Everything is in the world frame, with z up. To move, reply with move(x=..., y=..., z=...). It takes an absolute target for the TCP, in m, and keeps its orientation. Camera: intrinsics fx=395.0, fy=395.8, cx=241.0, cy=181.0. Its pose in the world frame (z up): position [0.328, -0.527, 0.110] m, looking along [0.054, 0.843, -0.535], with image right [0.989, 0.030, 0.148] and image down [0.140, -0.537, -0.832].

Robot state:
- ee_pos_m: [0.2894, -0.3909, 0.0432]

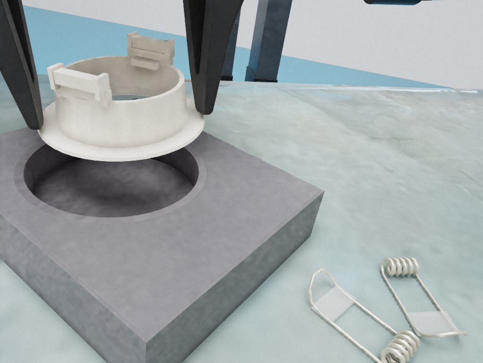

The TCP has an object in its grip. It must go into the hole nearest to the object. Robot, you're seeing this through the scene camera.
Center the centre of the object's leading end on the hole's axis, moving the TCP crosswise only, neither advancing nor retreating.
move(x=0.2888, y=-0.4013, z=0.0432)
